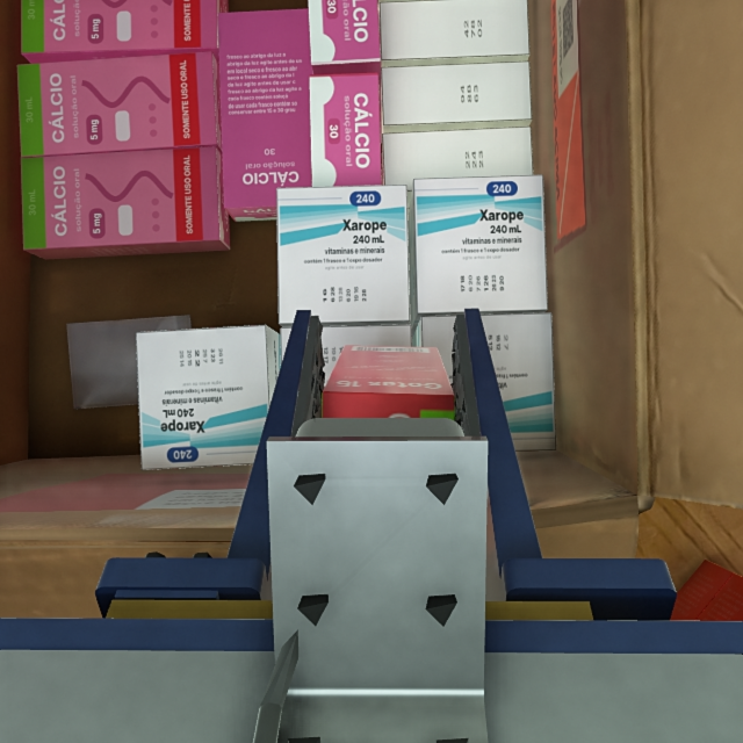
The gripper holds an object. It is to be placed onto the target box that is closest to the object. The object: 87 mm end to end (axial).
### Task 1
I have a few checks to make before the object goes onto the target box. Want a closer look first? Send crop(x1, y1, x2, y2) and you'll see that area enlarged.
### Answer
crop(210, 190, 570, 550)
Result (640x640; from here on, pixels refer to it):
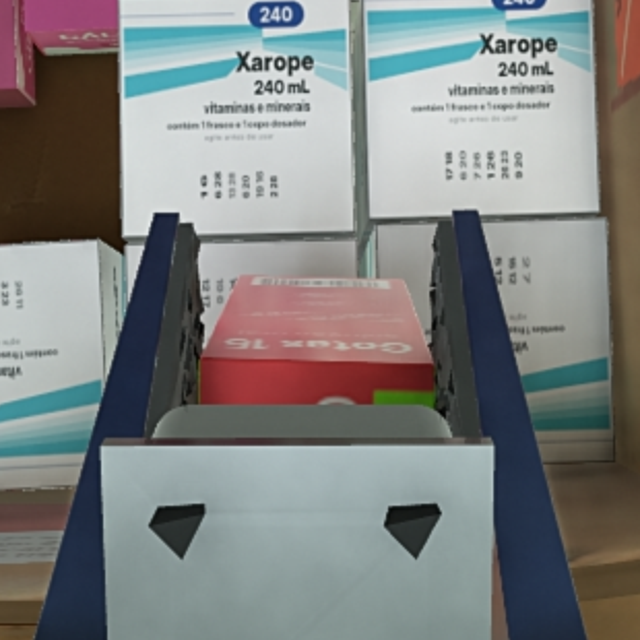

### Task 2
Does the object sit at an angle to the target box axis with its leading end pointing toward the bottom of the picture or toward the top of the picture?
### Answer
Up

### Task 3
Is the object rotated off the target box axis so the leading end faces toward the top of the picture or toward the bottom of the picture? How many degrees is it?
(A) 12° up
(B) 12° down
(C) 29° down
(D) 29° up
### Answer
A

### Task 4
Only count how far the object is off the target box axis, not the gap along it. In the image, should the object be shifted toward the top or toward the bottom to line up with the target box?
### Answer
Toward the top

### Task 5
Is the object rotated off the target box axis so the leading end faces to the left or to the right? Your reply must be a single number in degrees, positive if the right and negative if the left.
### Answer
+1

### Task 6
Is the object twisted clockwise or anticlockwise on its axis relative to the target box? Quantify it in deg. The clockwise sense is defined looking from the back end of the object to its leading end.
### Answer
Clockwise, 3°

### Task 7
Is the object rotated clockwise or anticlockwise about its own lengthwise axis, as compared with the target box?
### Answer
Clockwise

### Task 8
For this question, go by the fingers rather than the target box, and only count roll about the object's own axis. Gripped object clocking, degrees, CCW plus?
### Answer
-2°

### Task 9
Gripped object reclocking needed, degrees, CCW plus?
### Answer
+2°
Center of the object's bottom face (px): [318, 373]
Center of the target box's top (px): [243, 363]
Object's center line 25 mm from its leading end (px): [317, 401]
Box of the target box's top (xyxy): [123, 237, 365, 490]
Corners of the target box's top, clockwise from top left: [123, 242], [359, 237], [365, 485], [127, 490]
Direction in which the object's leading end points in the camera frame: [0.03, -0.17, 0.99]

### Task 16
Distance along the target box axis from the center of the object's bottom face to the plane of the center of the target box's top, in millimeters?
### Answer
Unclear when looking along the axis: roughly 63 to 103 mm. A look from the side would help.
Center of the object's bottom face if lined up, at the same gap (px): [222, 356]
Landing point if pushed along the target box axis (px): [317, 376]
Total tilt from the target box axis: 12°
